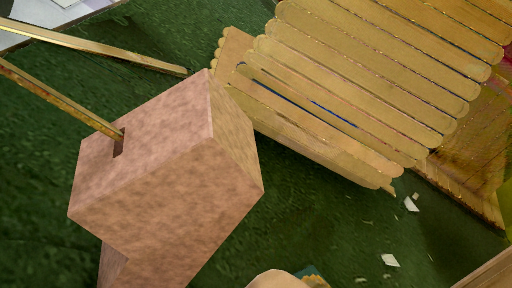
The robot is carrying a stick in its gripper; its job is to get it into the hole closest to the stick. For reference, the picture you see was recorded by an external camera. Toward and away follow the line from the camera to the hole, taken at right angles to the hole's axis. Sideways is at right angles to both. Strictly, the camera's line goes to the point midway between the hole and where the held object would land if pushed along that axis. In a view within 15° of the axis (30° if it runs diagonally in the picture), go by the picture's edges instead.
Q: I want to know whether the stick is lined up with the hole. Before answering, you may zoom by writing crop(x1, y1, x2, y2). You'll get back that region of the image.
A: crop(10, 70, 160, 220)
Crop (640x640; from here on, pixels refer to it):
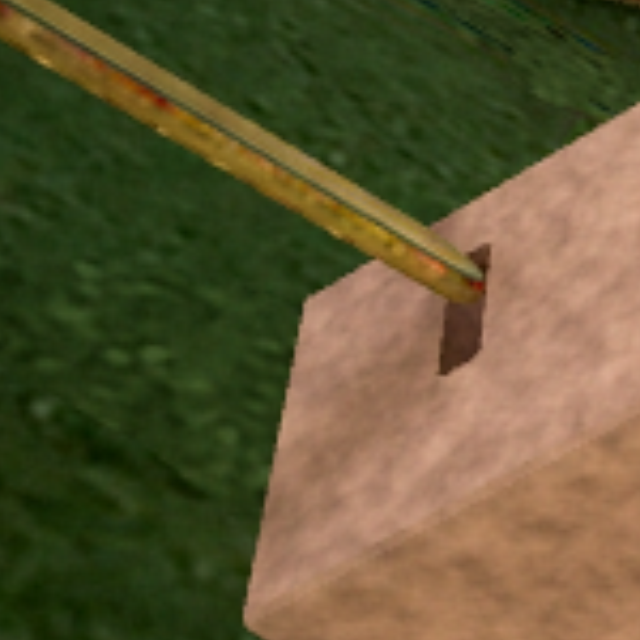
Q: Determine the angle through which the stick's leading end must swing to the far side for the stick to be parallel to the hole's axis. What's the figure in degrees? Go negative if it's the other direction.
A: +8.1
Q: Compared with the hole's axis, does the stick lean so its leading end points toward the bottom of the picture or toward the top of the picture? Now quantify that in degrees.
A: Up, 10.4 degrees
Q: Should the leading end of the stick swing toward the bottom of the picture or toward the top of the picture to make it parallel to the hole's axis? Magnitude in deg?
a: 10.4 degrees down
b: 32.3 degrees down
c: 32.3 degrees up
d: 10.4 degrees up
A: a
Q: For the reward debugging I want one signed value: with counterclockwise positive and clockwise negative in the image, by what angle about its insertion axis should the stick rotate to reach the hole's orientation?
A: -26.8°
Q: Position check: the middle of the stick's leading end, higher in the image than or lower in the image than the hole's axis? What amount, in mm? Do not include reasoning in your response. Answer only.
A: Higher, 2 mm
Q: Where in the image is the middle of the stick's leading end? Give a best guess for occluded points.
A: x=480, y=288
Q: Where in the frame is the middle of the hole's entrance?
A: x=464, y=308
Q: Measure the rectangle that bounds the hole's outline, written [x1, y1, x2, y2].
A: [437, 244, 491, 375]
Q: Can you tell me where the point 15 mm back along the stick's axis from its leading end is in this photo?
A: x=277, y=168
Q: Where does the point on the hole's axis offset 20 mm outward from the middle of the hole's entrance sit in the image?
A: x=237, y=108
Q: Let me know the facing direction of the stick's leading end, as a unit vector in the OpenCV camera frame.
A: [0.69, 0.49, 0.54]
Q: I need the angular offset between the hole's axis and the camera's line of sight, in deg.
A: 61.9 degrees
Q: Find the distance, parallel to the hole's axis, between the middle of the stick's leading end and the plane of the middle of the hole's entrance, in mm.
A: 0 mm
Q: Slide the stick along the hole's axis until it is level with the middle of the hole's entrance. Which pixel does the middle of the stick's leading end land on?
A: x=483, y=292
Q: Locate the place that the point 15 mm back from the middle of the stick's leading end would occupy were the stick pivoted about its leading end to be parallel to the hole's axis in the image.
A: x=314, y=141
